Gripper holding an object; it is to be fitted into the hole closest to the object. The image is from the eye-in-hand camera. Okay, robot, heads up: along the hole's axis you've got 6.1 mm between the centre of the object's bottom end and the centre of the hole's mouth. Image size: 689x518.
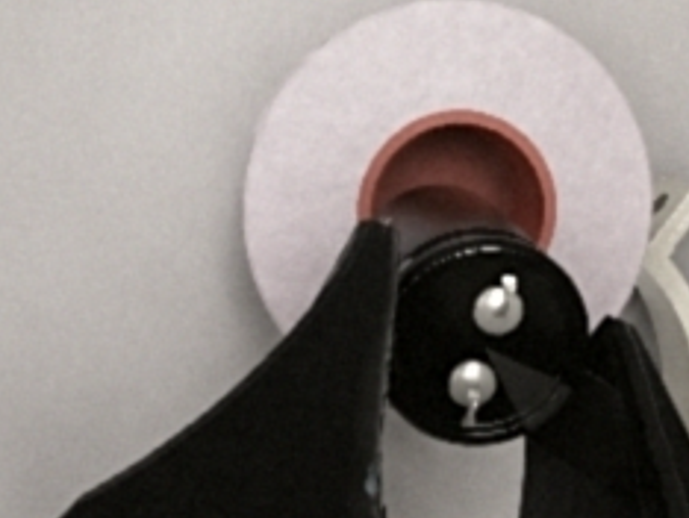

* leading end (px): [436, 263]
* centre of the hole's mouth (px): [459, 212]
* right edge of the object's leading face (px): [515, 261]
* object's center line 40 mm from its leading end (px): [479, 338]
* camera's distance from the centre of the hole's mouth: 16.1 cm
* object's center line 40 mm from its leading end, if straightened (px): [499, 321]
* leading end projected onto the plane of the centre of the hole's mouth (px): [429, 257]
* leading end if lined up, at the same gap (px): [467, 217]
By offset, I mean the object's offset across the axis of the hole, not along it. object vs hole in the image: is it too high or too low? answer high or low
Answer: low
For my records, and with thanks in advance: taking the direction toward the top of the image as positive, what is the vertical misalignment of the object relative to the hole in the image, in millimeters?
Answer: -7.8 mm
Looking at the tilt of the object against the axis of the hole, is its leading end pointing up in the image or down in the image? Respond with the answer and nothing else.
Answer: up
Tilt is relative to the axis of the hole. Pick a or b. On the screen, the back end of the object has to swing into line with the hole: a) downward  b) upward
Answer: b
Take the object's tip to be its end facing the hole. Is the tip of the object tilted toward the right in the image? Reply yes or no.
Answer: yes
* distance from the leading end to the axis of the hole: 9.5 mm
